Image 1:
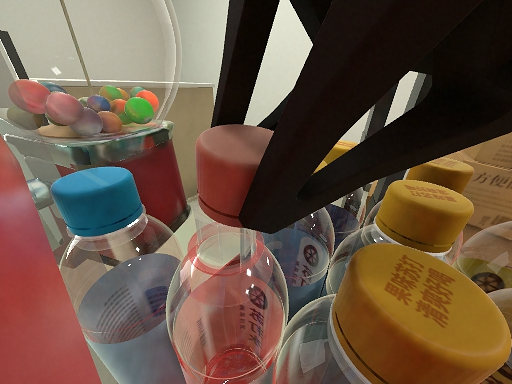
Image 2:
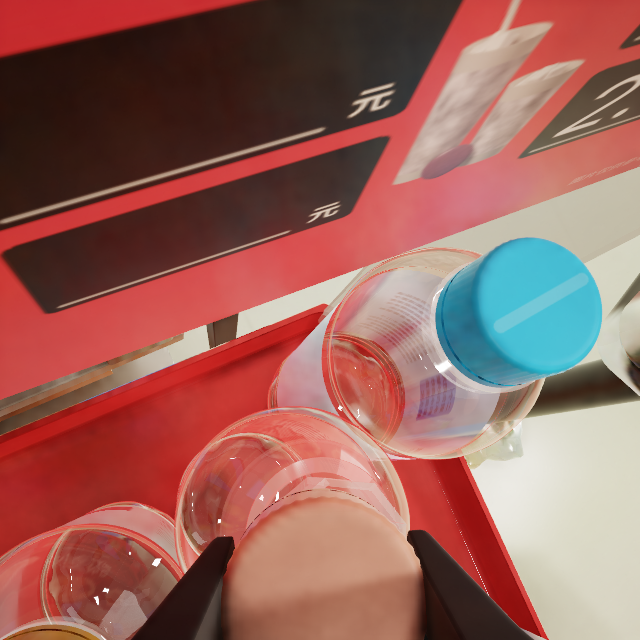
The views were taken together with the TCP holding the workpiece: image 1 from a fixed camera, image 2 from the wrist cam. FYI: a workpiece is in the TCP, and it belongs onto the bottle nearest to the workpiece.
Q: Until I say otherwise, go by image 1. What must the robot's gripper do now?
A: Tilt the workpiece's back end 4° to the left and 9° further from the camera, pivoting on its leading end. Move the workpiece 6.3 mm to the left and 3.7 mm further from the camera. Then push it straight on.
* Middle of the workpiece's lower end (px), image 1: (241, 195)
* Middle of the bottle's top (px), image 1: (224, 206)
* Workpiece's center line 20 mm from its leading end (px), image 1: (247, 141)
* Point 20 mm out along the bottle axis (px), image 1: (221, 154)
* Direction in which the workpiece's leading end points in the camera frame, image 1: [-0.12, 0.79, 0.60]
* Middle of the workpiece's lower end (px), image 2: (320, 580)
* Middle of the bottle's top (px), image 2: (344, 545)
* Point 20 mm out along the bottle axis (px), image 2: (376, 560)
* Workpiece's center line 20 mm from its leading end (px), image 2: (324, 606)
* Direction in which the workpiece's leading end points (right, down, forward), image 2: [-0.03, 0.20, 0.98]
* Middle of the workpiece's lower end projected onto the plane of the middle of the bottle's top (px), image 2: (313, 574)
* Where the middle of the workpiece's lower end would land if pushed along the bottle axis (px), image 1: (242, 210)
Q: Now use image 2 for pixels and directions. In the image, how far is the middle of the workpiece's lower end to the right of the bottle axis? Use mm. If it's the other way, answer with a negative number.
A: -5.6
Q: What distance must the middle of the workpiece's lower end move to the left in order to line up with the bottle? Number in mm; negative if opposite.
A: -5.6
